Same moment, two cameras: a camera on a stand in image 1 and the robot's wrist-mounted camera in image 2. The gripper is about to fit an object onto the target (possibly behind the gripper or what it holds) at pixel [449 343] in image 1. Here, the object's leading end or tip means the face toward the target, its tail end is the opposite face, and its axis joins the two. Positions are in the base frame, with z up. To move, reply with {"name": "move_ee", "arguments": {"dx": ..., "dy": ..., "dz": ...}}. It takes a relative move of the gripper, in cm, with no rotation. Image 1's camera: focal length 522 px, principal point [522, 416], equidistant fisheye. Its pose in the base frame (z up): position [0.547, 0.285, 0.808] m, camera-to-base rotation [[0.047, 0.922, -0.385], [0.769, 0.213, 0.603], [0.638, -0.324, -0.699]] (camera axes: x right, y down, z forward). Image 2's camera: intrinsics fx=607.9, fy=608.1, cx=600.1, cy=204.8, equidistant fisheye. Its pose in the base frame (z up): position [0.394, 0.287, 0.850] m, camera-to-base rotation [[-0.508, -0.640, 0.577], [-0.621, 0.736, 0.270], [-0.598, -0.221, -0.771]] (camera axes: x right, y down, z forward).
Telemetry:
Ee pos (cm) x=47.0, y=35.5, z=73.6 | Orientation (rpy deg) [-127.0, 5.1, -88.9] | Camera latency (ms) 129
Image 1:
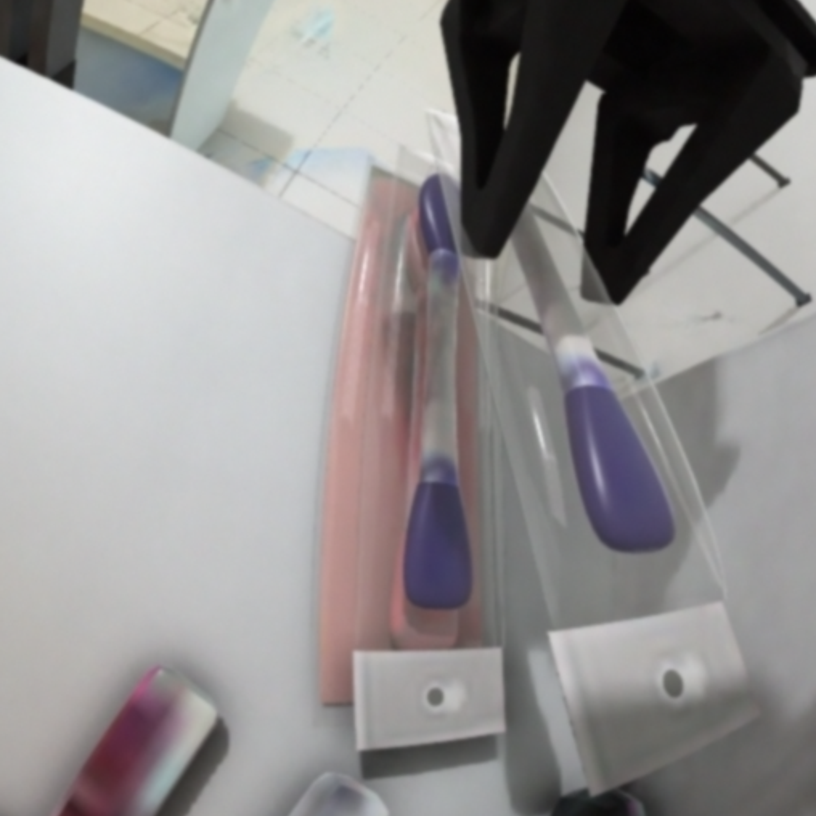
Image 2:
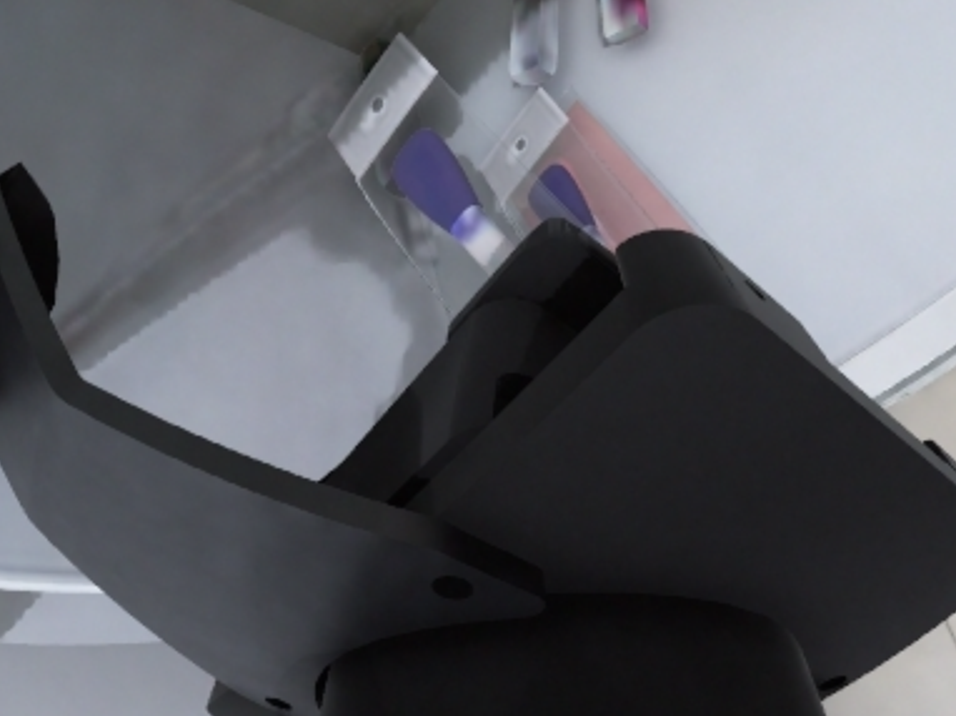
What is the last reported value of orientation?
[-127.0, 5.1, -88.9]
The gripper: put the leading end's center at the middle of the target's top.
{"name": "move_ee", "arguments": {"dx": -1.0, "dy": -0.2, "dz": -3.7}}
